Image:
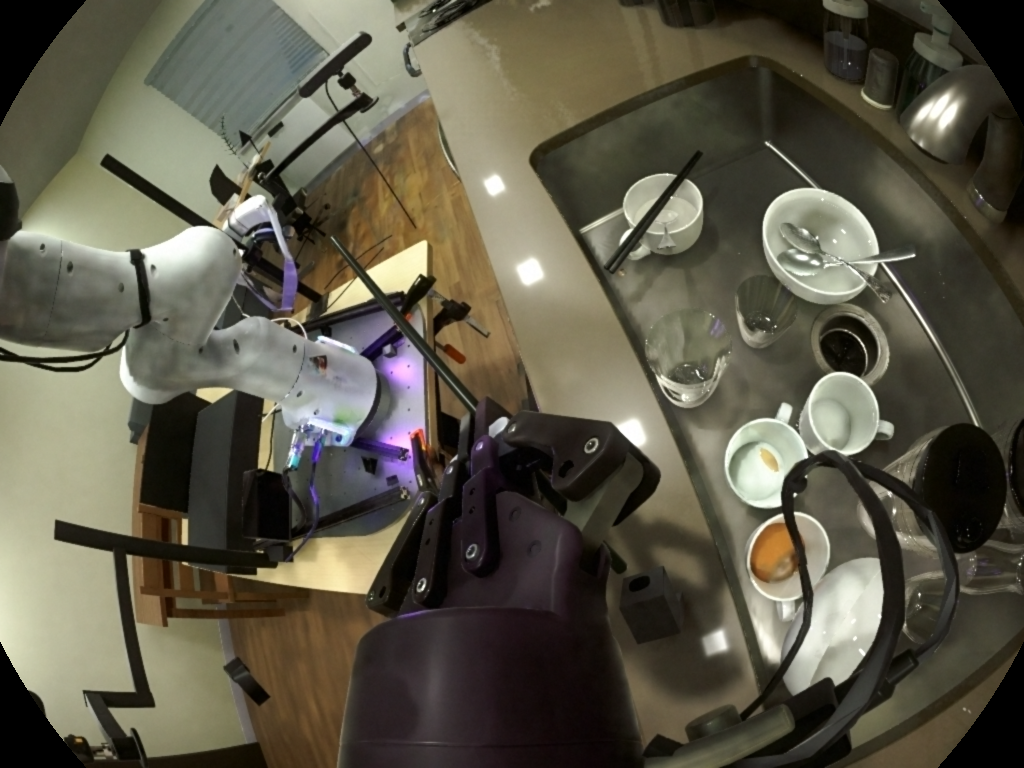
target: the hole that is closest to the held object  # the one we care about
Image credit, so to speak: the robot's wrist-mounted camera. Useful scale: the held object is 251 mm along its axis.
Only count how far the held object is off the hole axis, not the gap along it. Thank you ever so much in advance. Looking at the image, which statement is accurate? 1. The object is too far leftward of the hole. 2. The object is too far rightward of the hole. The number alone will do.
1
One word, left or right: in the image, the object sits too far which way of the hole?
left
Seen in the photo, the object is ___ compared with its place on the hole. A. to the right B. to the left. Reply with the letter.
B
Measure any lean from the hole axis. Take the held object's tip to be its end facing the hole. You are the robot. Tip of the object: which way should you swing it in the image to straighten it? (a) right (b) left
b
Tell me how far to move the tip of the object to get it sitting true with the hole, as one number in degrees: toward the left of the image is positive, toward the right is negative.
15°
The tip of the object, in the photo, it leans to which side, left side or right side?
right
